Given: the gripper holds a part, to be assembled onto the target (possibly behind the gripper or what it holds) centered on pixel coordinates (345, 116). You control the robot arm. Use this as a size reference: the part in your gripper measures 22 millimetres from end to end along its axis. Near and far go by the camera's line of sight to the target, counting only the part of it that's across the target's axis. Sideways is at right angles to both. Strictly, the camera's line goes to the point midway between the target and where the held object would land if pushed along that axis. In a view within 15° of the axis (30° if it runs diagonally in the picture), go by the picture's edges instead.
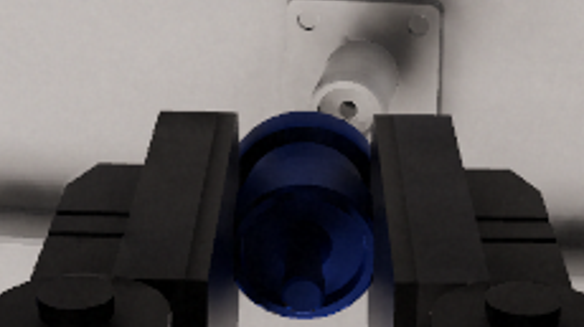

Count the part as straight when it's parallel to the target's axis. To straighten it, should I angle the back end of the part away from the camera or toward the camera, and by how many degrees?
Toward the camera, 3 degrees

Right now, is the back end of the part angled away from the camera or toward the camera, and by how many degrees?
Away from the camera, 3 degrees

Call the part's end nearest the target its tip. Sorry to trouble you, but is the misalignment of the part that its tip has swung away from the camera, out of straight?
No

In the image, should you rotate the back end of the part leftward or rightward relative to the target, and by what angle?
Leftward, 10°

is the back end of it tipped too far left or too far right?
right

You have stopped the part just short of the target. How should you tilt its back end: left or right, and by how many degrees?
Left, 10°

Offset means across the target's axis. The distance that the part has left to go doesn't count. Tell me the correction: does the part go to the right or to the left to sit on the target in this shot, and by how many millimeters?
To the right, 1.3 millimeters

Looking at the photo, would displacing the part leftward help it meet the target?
No

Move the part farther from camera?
Yes
